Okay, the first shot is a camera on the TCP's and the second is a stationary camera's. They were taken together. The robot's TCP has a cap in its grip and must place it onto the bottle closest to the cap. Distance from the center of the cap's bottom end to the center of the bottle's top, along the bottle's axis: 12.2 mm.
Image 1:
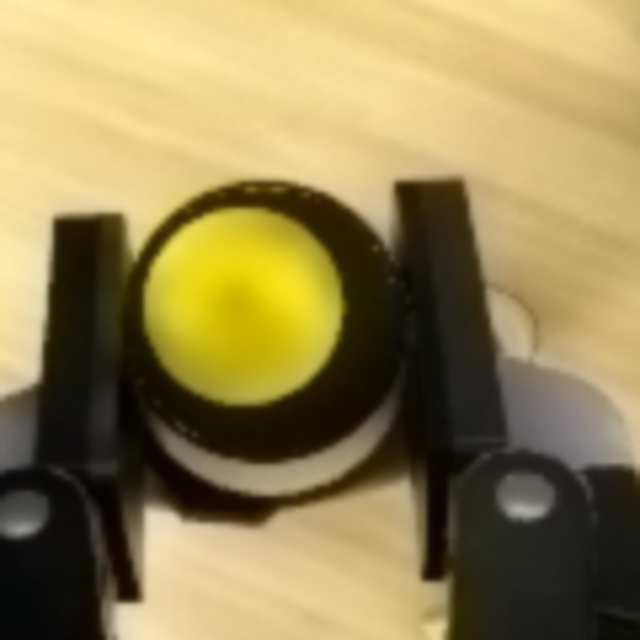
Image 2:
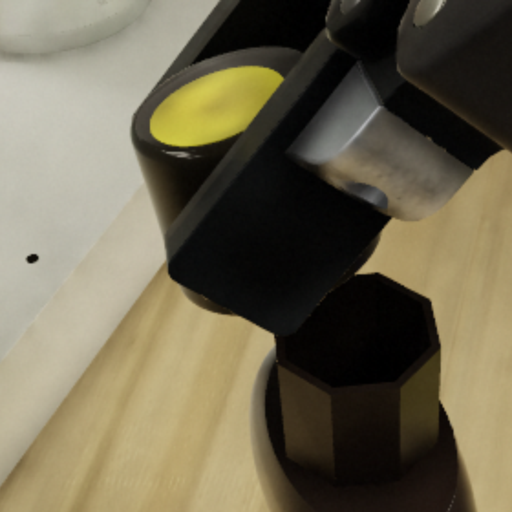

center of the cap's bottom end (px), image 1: [269, 355]
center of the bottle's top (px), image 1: [225, 427]
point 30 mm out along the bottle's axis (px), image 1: [167, 460]
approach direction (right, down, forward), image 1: [0.26, -0.11, 0.96]
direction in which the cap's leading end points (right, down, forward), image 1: [0.11, 0.10, 0.99]
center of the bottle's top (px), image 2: [355, 331]
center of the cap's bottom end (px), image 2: [279, 246]
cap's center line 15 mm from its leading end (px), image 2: [249, 163]
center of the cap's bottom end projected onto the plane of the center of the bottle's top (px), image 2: [284, 304]
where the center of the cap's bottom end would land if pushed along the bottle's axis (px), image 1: [286, 348]

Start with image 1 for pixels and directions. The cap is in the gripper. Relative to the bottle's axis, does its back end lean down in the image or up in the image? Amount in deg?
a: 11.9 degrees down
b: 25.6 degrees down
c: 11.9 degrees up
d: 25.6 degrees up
c

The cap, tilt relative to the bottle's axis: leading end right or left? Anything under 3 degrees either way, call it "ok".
left

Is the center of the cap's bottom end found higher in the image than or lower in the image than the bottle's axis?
higher

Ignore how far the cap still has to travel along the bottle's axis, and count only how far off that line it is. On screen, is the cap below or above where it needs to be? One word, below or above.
above

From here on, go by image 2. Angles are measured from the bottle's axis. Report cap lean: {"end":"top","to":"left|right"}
{"end":"top","to":"left"}
